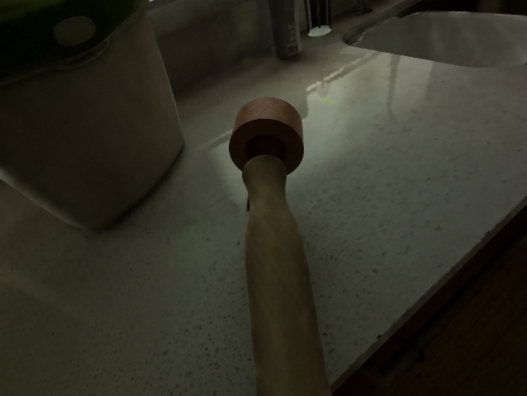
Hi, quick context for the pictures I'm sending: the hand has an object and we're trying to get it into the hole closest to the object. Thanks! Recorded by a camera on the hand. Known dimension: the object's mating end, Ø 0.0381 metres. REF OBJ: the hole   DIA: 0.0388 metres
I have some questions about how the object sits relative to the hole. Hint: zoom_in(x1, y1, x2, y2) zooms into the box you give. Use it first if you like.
zoom_in(170, 100, 430, 360)
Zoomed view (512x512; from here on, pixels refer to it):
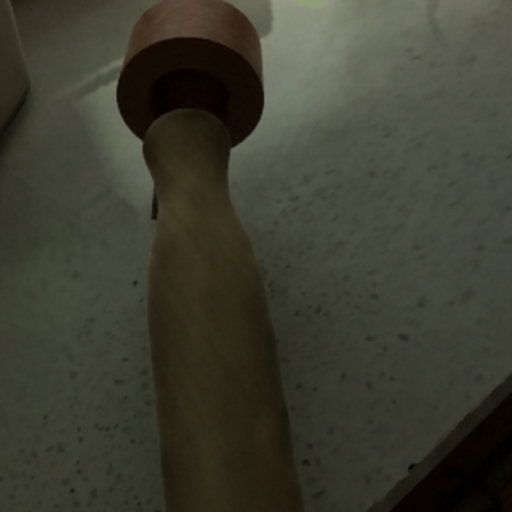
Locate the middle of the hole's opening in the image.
(189, 104)
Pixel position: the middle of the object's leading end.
(185, 138)
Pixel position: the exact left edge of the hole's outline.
(147, 99)
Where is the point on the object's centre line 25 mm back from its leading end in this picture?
(190, 178)
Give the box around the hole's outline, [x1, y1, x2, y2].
[147, 68, 231, 136]
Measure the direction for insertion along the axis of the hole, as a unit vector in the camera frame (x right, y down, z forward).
[0.07, -0.73, 0.68]
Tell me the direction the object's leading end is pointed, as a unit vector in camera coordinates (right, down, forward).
[-0.08, -0.71, 0.70]
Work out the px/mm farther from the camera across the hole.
1.7
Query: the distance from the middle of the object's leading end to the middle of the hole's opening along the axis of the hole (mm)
21.4
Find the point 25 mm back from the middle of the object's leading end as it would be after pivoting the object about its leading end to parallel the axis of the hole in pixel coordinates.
(181, 179)
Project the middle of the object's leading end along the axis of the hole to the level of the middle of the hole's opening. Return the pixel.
(188, 108)
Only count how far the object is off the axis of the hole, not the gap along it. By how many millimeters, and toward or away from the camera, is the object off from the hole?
2.4 mm away from the camera.
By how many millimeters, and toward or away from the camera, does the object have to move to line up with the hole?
2.4 mm toward the camera.
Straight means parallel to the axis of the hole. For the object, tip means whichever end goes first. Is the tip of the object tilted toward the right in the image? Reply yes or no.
no
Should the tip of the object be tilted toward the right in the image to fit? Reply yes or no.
yes
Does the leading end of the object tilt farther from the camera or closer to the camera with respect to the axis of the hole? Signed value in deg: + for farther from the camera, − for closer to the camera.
+3
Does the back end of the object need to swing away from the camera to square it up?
Yes
